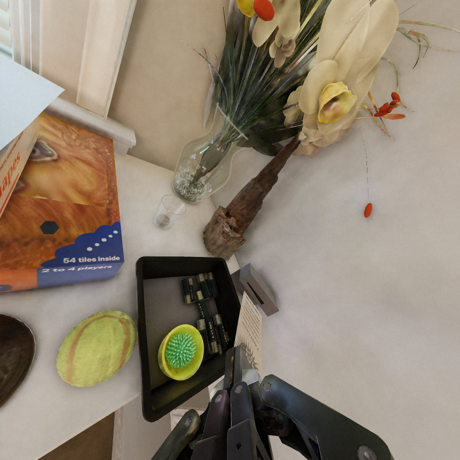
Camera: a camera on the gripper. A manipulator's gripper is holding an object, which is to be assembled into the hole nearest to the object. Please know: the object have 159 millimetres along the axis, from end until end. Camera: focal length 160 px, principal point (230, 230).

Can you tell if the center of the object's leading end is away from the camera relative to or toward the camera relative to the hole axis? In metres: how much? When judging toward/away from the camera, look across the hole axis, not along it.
0.0023 m toward
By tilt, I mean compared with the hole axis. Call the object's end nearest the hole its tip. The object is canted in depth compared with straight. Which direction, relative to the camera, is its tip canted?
Away from the camera
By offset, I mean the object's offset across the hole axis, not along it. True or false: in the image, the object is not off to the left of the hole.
False
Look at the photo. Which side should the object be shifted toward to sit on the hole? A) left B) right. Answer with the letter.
B
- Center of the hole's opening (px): (255, 293)
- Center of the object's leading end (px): (252, 303)
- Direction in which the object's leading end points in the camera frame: [0.17, 0.01, 0.99]
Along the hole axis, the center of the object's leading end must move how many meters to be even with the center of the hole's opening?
Hard to tell at this size: roughly 0.0190 to 0.0540 m. A closer look would settle it.
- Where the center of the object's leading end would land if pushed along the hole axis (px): (252, 292)
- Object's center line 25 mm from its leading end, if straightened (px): (253, 313)
